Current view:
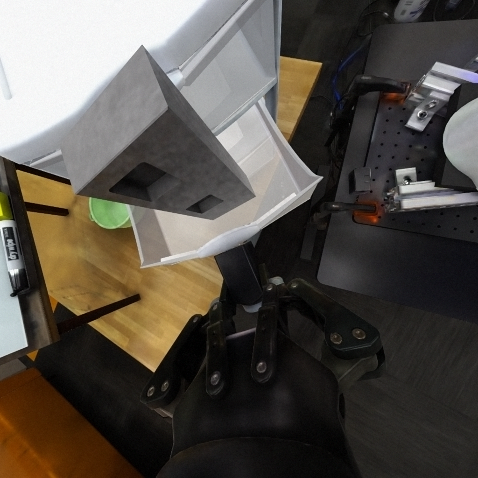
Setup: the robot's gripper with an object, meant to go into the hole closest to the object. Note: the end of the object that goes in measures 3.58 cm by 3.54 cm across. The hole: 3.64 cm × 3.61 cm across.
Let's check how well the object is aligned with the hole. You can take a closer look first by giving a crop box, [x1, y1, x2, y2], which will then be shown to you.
[130, 170, 340, 380]
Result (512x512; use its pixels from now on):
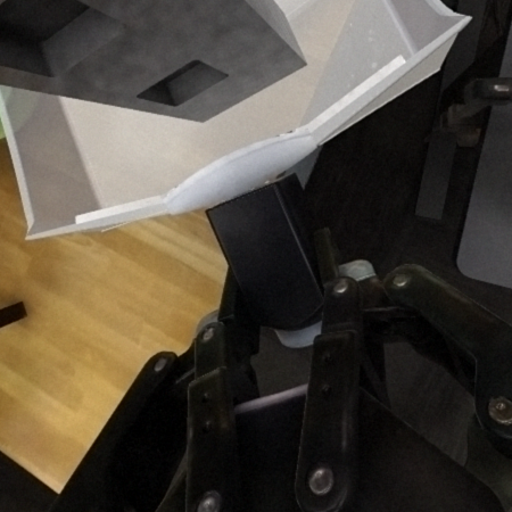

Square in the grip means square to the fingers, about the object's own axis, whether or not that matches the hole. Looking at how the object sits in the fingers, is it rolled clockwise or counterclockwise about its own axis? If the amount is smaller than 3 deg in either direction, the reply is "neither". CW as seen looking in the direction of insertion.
counterclockwise

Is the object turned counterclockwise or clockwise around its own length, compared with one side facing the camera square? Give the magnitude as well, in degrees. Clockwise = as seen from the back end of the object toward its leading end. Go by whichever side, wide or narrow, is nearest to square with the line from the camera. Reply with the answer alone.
21 deg counterclockwise

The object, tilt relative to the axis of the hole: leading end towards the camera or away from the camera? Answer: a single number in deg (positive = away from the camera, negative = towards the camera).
-6

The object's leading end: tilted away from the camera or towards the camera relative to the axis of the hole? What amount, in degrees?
6 deg towards

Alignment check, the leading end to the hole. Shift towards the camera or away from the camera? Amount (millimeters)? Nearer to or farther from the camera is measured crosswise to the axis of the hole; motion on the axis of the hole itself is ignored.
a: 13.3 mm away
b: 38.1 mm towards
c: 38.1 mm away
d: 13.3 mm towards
a

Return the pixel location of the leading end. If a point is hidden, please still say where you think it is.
(252, 189)

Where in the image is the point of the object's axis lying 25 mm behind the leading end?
(273, 241)

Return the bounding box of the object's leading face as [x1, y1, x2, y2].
[201, 171, 296, 211]

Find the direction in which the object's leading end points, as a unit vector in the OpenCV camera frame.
[-0.38, -0.92, 0.01]

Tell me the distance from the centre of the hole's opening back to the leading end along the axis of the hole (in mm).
62.4

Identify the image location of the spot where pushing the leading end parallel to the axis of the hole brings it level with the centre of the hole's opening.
(200, 67)
